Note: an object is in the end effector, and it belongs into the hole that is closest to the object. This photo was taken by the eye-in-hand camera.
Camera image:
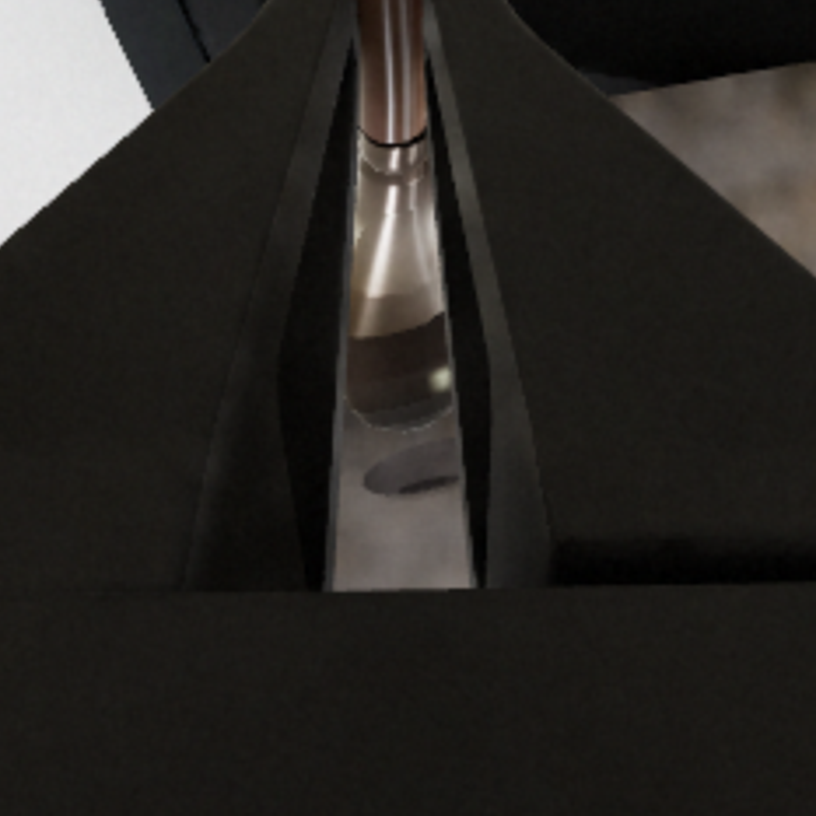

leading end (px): (416, 426)
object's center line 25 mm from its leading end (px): (410, 331)
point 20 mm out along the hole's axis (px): (428, 390)
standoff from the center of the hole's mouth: 4.4 mm
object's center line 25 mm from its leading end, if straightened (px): (414, 328)
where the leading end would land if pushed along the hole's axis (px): (417, 442)
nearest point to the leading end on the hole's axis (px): (429, 449)
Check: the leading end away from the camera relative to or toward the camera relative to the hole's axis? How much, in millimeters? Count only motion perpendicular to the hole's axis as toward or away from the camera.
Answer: 3.5 mm away
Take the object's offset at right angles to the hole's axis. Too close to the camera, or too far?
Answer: Too far.
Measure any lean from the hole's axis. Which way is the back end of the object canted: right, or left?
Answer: It's canted left.
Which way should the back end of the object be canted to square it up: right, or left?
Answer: It should be canted right.
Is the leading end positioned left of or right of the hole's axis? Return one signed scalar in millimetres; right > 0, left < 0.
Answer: -2.0
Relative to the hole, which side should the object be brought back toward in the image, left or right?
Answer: Right
